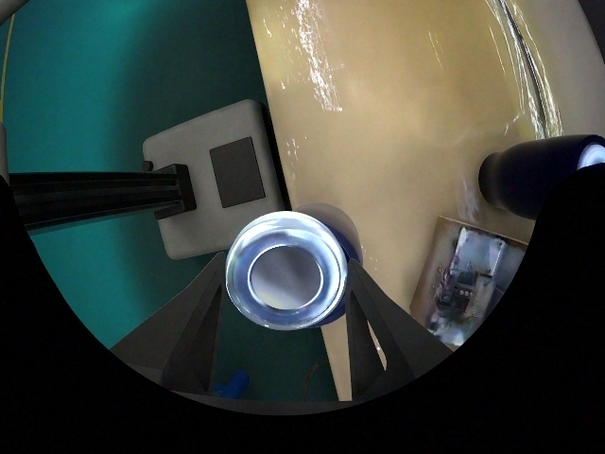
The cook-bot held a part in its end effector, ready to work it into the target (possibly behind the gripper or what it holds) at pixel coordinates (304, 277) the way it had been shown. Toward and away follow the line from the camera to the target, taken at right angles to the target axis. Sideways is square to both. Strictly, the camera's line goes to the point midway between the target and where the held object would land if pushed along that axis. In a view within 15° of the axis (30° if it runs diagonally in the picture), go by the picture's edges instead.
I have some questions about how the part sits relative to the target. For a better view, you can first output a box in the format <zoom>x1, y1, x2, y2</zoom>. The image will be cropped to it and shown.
<zoom>190, 140, 410, 360</zoom>
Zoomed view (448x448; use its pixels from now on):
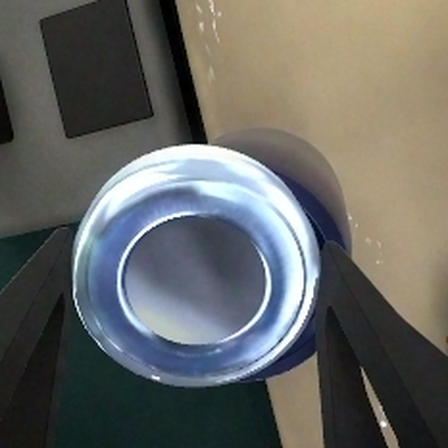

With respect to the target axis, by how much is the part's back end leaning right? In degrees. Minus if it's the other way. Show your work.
Leading end at [195, 260]
10 mm back along its center line: [195, 276]
If it were straight, that would be at [187, 272]
The difference has a component of 9.2 px right
At about 4.19 px/mm, that's 9.2 / 4.19 = 2.2 mm
Its back end leans asin(2.2 / 10) = 13° that way, so its leading end points left
Answer: +13

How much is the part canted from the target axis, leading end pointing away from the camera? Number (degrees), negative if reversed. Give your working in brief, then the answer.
Leading end at [195, 260]
10 mm back along its center line: [195, 276]
If it were straight, that would be at [187, 272]
The difference has a component of 0.1 px farther from the camera
At about 3.89 px/mm, that's 0.1 / 3.89 = 0.0 mm
Its back end leans asin(0.0 / 10) = 0° that way
Answer: 0

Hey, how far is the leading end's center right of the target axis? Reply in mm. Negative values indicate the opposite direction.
-11.4

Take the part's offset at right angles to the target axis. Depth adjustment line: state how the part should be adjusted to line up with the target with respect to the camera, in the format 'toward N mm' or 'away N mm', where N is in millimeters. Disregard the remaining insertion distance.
away 10.3 mm

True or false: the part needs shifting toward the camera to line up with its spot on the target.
False
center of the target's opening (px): [231, 279]
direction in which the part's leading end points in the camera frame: [-0.06, -0.25, 0.97]
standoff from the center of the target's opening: 28.9 mm
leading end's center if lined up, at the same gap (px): [217, 313]
